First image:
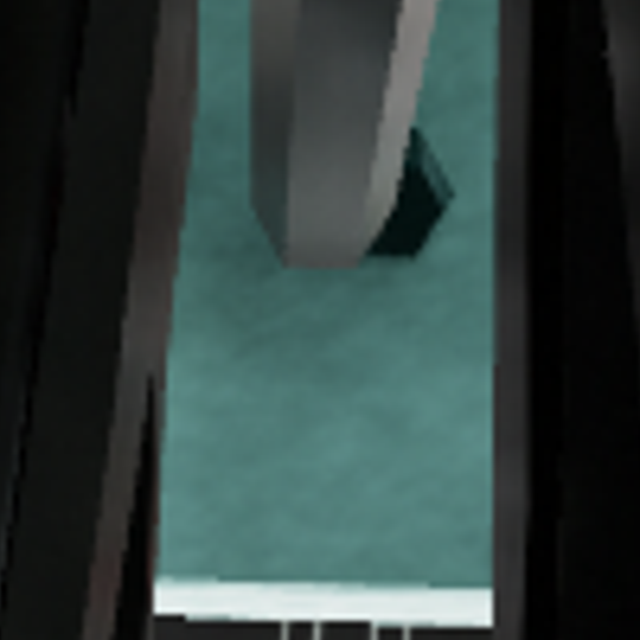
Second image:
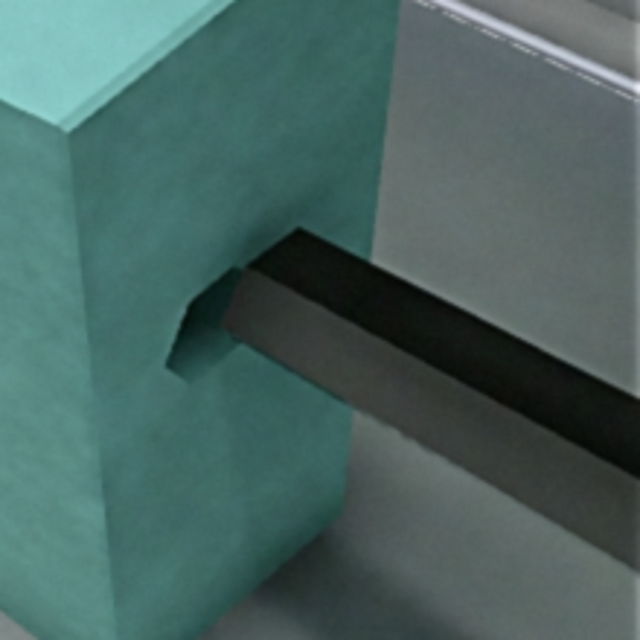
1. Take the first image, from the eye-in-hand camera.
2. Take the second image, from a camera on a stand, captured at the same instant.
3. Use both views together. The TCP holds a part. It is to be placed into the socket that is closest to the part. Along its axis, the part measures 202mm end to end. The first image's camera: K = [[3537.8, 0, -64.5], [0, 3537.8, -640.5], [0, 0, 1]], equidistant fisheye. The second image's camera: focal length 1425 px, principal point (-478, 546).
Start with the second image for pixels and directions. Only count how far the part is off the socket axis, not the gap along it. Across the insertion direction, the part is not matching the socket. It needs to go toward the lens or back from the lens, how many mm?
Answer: Toward the lens, 1 mm.
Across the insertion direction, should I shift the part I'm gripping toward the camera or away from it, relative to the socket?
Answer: I should shift it toward the camera.
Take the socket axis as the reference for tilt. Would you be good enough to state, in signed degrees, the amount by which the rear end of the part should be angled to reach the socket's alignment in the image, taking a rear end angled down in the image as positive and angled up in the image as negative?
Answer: -2°
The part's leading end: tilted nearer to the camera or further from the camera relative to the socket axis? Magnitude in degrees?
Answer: Further, 2°
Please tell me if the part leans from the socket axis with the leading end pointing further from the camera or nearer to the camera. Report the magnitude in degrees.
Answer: Further, 2°
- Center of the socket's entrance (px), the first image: (379, 192)
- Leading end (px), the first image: (321, 208)
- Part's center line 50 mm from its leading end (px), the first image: (338, 31)
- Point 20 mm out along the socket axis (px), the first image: (370, 126)
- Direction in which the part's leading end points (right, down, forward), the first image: [0.09, 0.41, 0.91]
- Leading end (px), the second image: (271, 287)
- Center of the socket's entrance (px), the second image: (215, 323)
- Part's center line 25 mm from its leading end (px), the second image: (631, 484)
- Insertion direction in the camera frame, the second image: [-0.51, -0.54, 0.66]
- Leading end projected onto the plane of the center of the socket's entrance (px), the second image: (253, 278)
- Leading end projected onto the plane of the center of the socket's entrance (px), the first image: (322, 212)
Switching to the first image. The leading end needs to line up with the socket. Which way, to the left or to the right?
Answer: Right
